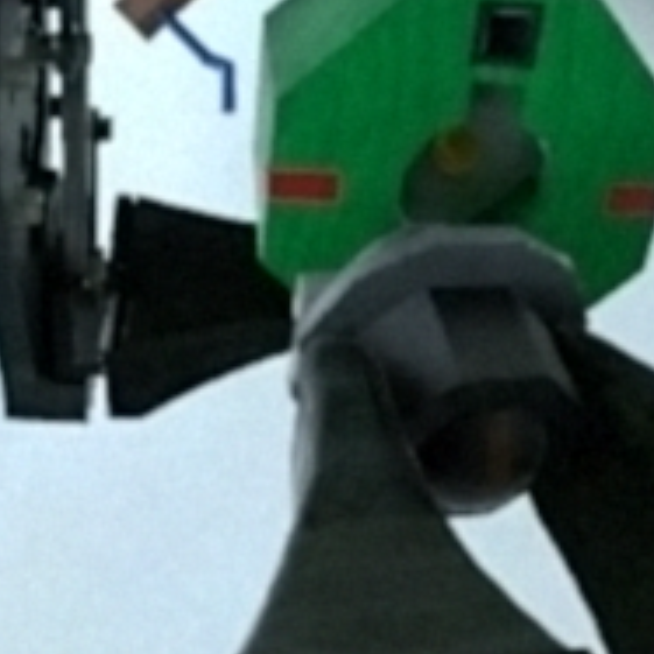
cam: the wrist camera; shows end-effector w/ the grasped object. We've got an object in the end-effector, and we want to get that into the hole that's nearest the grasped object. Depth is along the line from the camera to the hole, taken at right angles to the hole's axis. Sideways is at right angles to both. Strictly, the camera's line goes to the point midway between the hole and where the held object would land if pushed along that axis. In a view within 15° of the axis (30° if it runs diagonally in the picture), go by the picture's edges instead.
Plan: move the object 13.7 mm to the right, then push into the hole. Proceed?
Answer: Not yet. Tilt the object's tail end 8° toward the viewer, pivoting on its leading end. Then make that move, and push it straight in.
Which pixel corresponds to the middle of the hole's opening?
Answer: (477,194)
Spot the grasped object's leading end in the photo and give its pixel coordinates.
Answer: (414,283)
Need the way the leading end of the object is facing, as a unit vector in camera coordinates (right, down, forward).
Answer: [-0.06, -0.54, 0.84]
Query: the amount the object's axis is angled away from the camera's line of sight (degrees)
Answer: 44°
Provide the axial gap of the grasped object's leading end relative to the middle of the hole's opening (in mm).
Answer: 15.3 mm
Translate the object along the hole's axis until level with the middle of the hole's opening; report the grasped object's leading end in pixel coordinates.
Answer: (397,229)
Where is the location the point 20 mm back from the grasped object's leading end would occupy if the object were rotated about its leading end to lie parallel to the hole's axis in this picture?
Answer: (441,371)
